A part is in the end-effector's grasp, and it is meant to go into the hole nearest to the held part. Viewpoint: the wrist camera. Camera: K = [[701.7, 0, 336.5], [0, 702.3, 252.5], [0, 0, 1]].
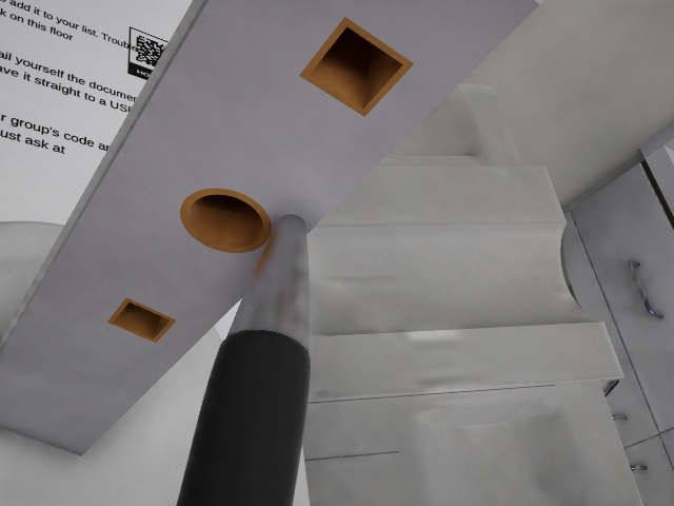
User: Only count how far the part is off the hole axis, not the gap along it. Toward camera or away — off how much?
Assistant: 4.5 mm toward the camera.

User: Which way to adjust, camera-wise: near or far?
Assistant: Far.

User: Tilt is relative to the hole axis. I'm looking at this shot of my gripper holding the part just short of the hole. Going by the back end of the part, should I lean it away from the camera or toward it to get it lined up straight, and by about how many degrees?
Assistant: Toward the camera, 4°

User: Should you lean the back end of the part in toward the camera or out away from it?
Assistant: toward

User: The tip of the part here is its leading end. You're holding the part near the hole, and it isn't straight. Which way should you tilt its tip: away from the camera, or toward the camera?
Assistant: away

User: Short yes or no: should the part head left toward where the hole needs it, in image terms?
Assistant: Yes

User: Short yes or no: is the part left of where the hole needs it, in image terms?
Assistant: No

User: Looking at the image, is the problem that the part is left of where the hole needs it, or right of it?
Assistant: It's right of it.
